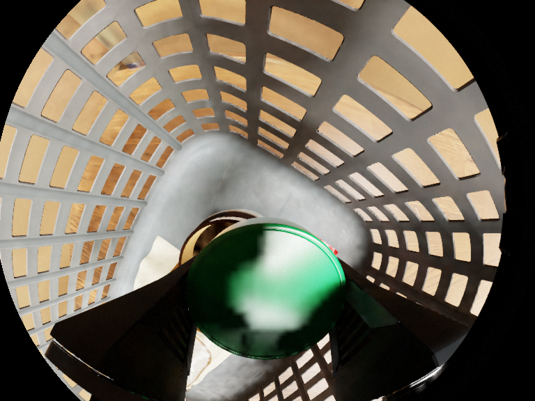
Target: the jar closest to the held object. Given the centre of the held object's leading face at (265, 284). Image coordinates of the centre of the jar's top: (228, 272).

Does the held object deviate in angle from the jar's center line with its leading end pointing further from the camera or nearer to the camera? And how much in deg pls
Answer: Nearer, 1°
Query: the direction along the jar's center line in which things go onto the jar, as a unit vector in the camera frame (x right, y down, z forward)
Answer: [-0.03, 0.02, 1.00]
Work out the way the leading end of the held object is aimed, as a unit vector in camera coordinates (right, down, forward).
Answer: [-0.03, 0.00, 1.00]
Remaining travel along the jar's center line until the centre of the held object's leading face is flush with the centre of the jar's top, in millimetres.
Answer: 10.4 mm
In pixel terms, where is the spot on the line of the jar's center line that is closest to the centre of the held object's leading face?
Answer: (224, 279)
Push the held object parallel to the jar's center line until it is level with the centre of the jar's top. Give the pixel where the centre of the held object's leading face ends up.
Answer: (265, 276)
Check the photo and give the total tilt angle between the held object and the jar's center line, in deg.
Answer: 1°
